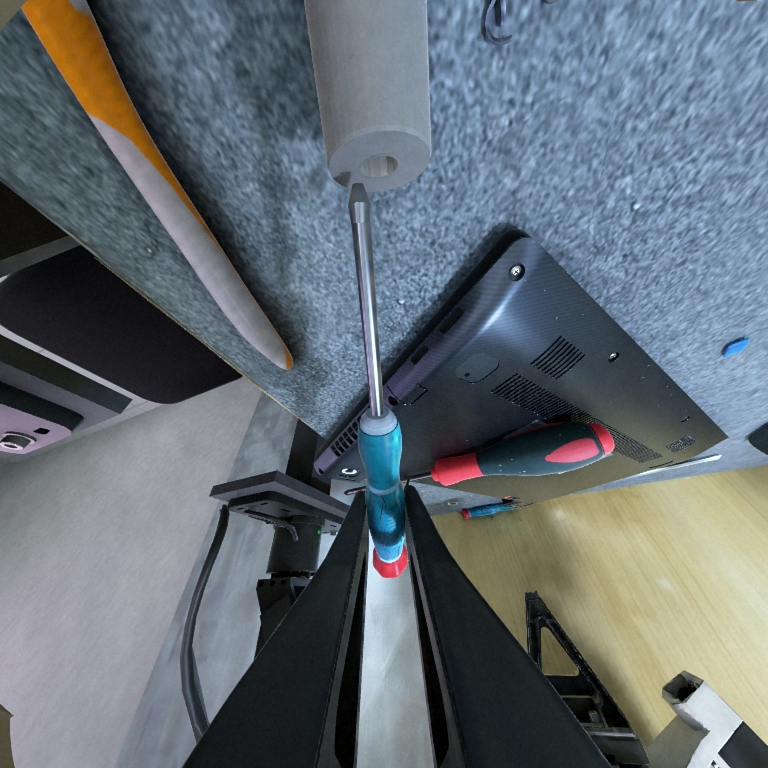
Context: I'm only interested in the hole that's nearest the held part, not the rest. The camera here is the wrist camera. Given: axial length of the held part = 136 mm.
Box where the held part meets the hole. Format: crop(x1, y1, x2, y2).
crop(240, 100, 500, 360)
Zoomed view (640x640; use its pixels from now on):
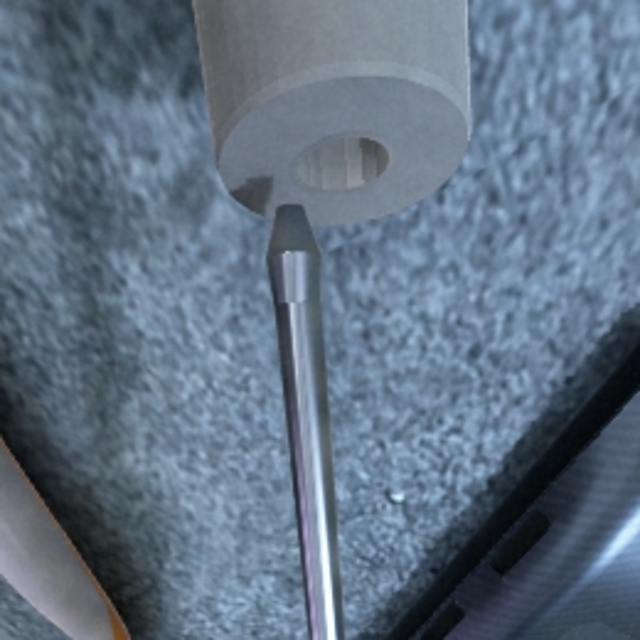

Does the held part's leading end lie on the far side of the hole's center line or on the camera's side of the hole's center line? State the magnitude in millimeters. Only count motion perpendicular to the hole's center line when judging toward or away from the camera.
camera's side, 2.0 mm

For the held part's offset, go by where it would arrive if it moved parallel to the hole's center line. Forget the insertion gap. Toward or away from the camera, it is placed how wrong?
Too much toward the camera

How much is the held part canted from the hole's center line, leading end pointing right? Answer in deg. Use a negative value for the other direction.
1

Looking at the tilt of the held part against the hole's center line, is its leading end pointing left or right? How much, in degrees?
right, 1°

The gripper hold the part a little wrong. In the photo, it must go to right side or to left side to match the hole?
Right side

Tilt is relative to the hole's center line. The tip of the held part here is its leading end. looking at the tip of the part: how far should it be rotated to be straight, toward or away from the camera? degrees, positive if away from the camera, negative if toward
+11°

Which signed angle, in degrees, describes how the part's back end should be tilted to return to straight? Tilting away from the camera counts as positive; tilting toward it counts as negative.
-11°
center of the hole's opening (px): x=343, y=165
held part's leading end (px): x=289, y=206
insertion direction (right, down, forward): [-0.10, -0.95, -0.31]
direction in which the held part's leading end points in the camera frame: [-0.07, -0.87, -0.49]
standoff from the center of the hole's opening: 2.9 mm
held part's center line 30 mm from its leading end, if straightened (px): x=334, y=611
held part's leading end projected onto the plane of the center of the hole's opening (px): x=283, y=157
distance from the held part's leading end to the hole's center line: 4.7 mm
